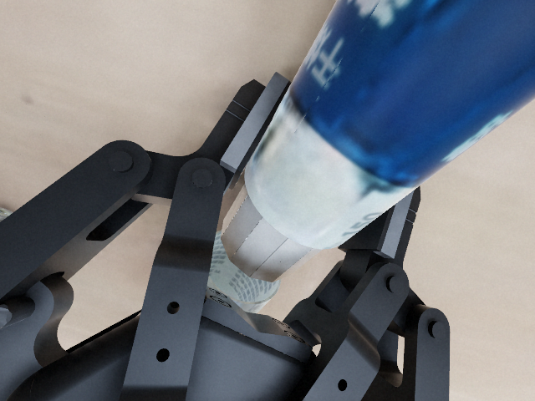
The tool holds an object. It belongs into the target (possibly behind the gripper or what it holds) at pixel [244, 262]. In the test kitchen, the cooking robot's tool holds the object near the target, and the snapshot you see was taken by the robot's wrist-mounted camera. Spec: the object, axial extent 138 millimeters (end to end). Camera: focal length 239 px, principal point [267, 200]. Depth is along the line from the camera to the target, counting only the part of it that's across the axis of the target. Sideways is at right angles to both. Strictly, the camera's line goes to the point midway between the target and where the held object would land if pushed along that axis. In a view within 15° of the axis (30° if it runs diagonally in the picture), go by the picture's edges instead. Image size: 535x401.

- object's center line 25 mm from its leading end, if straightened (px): [289, 203]
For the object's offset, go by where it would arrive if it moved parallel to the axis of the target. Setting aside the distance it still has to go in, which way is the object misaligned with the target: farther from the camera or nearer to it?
Nearer
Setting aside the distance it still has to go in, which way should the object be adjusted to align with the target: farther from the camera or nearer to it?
Farther
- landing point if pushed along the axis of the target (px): [242, 266]
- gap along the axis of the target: 23 mm
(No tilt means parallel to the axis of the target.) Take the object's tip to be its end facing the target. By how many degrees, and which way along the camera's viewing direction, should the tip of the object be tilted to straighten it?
9° toward the camera
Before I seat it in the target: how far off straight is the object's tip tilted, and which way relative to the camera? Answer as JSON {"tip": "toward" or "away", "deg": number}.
{"tip": "away", "deg": 9}
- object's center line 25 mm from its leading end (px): [288, 209]
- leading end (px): [261, 240]
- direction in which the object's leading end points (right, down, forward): [-0.44, 0.61, 0.66]
